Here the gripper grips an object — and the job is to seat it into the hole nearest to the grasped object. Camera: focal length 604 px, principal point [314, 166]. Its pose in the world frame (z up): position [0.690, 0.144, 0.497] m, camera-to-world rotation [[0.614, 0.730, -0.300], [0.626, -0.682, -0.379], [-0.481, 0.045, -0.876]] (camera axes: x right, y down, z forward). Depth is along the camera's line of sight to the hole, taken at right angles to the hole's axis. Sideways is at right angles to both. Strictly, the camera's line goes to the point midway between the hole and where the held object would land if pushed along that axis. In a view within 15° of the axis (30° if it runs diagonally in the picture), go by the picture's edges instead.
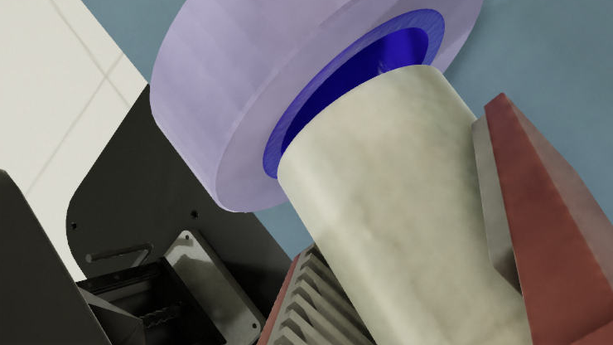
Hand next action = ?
Swing the object's back end 6.6 degrees right and 4.3 degrees away from the camera, pivoting on its leading end. Shift the object 3.3 mm right and 5.8 mm away from the camera. Then slide it straight in.
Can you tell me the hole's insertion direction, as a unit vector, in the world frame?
[-1.00, 0.00, 0.00]
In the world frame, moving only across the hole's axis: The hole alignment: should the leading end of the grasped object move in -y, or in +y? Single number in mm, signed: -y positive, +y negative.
-1.4
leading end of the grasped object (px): [360, 130]
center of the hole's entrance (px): [356, 101]
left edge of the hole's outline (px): [287, 164]
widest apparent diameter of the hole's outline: 191 px
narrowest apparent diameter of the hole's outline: 64 px
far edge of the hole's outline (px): [374, 122]
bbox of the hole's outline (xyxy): [280, 27, 428, 165]
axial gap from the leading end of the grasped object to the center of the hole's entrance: 6.9 mm
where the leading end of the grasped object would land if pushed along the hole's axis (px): [337, 105]
